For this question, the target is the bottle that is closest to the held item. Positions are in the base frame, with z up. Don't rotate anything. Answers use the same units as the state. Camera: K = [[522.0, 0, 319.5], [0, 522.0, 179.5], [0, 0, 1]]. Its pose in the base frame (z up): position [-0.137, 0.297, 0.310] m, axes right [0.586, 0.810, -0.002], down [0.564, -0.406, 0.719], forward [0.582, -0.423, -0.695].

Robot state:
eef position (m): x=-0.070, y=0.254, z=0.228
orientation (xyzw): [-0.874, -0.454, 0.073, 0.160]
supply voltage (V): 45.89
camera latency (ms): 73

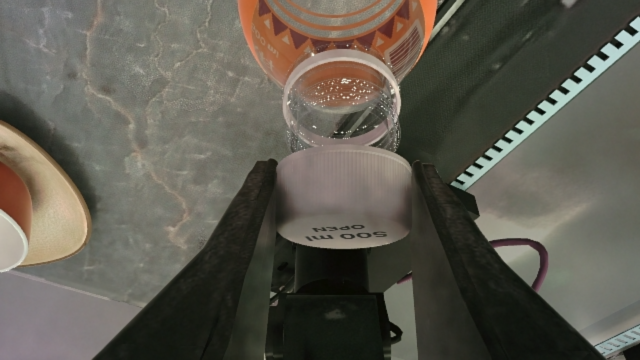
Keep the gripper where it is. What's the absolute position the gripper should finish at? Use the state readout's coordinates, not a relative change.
x=-0.070, y=0.254, z=0.228
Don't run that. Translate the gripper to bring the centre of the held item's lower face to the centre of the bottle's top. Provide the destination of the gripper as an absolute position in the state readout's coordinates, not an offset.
x=-0.071, y=0.255, z=0.220
